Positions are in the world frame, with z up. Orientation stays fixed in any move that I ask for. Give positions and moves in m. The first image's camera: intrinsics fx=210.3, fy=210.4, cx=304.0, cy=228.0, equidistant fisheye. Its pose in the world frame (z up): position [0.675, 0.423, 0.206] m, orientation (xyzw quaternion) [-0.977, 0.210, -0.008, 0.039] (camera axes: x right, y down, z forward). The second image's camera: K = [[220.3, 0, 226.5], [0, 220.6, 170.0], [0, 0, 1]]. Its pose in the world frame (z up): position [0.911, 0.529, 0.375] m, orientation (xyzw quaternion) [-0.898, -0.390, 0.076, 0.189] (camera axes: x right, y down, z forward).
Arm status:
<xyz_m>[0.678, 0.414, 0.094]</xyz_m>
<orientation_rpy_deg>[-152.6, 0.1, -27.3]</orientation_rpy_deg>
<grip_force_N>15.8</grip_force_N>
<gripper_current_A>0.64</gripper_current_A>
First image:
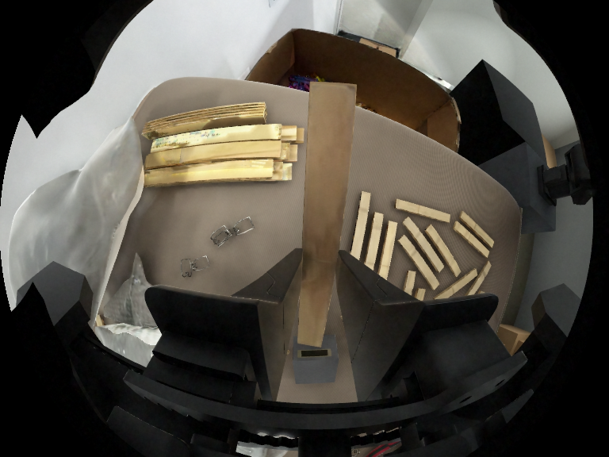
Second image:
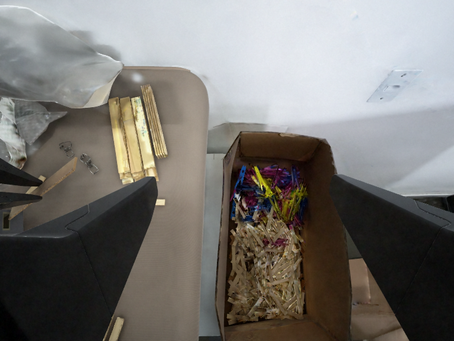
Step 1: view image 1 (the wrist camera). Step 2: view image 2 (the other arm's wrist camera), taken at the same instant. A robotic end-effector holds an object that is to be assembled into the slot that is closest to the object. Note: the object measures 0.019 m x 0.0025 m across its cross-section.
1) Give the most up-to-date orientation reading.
[-152.6, 0.1, -27.3]
